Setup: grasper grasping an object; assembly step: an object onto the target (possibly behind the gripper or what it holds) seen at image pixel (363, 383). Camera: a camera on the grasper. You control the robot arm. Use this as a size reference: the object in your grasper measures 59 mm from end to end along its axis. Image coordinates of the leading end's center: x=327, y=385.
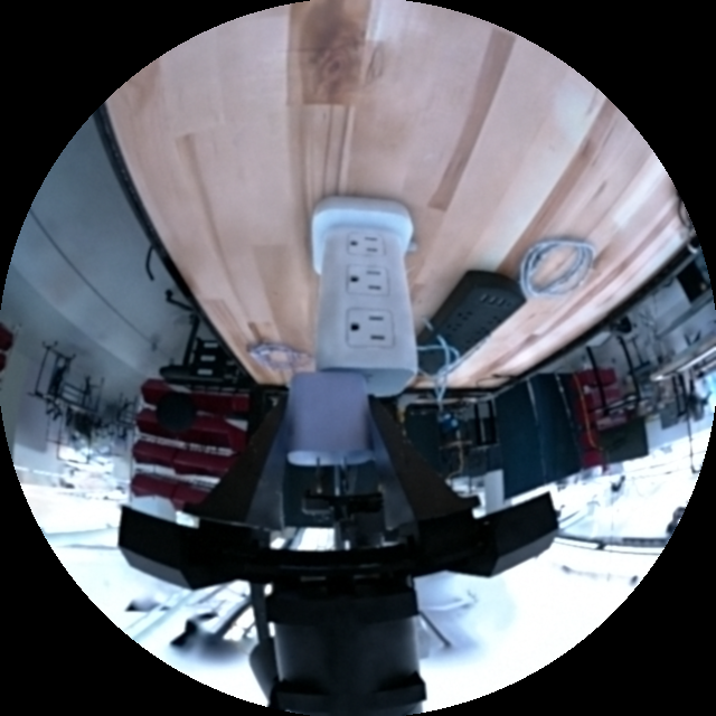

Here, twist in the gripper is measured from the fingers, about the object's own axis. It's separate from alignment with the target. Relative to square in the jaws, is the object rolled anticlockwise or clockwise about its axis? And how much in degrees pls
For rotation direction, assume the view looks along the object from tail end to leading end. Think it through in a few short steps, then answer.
Across its leading end, its midline runs from x=290, y=384 to x=362, y=385
Square in the fingers, that would run from x=291, y=386 to x=363, y=383
So it's rolled about 7° clockwise
So: 7° clockwise

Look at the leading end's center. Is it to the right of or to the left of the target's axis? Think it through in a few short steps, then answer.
Leading end at x=327, y=385, target at x=363, y=383
Gap along the axis ≈ 6.0 mm
Pushed straight on, it lands at x=327, y=375
Its miss has a component of 36.0 px to the left
Scale that way ≈ 1.64 px/mm
Offset = 36.0 / 1.64 = 22.0 mm
So: left

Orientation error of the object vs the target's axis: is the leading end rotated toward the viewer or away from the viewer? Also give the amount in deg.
14° away

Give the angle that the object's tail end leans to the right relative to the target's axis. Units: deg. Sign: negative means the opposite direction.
4

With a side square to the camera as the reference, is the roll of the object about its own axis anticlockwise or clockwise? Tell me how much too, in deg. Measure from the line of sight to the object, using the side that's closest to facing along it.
6° clockwise

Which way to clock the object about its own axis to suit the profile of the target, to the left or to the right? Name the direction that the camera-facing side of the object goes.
left
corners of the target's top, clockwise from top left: x=313, y=365, x=423, y=367, x=397, y=396, x=318, y=395
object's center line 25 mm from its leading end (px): x=329, y=425
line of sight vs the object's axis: 58°
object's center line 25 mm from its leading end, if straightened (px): x=326, y=428
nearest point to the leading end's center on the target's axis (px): x=363, y=392
